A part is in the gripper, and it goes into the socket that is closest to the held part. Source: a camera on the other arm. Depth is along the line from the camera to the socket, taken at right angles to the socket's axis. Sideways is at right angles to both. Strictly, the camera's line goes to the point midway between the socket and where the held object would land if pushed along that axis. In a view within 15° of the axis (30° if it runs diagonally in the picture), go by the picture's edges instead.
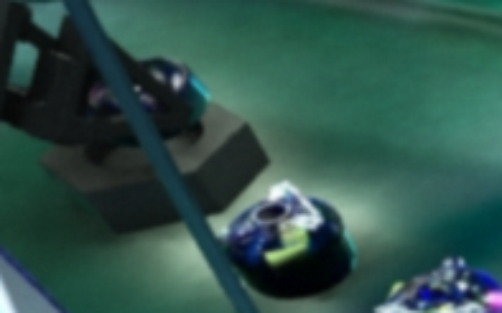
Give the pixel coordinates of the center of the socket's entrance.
(145, 139)
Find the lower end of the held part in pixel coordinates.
(158, 114)
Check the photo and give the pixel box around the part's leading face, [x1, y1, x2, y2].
[106, 81, 210, 148]
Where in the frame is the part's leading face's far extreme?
(141, 91)
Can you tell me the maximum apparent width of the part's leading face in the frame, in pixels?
111 px
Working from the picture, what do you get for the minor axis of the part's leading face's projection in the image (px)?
56 px
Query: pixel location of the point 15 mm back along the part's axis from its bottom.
(140, 94)
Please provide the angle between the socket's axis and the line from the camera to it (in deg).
65°
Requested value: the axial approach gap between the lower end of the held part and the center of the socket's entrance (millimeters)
16.2 mm
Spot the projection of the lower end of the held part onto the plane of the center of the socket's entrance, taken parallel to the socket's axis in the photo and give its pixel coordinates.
(174, 136)
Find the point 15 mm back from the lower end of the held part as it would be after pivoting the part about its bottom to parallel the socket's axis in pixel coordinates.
(144, 92)
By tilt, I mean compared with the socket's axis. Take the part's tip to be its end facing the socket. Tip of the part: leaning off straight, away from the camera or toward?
Away
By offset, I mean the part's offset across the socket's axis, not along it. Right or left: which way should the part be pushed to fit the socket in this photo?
It should be pushed to the left.
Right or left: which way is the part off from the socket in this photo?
It's off to the right.
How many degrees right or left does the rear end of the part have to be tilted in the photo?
11° right.
